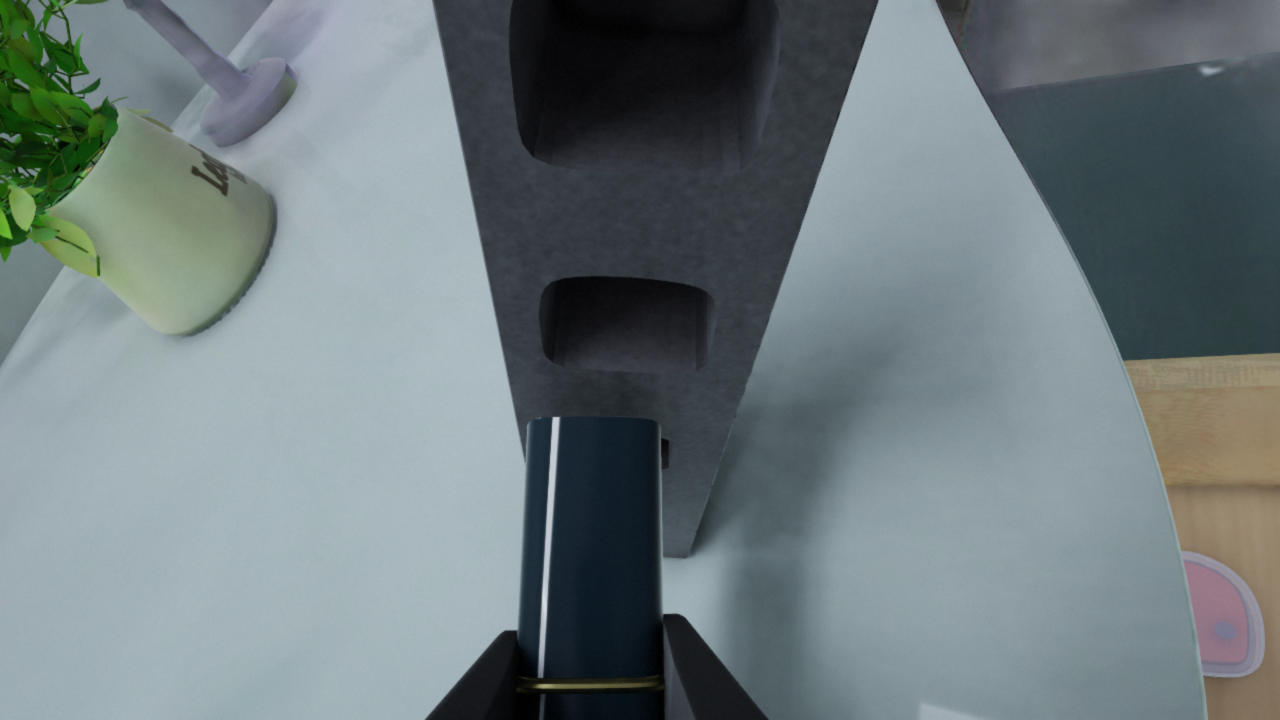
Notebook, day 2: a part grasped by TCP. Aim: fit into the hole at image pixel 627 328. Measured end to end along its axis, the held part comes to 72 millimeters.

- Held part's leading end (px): (594, 428)
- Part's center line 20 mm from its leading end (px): (592, 557)
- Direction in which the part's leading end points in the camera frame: [0.00, -0.95, 0.33]
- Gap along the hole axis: 6.1 mm
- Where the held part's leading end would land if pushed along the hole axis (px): (597, 396)
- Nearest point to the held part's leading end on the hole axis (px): (624, 364)
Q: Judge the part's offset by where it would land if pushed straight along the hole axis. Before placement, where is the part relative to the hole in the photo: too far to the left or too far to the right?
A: It's too far to the left.
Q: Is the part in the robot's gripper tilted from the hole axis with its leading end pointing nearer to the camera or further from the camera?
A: Nearer
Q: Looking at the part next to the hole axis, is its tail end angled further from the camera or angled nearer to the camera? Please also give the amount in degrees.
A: 14° further
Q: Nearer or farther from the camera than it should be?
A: farther
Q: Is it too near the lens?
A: No
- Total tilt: 15°
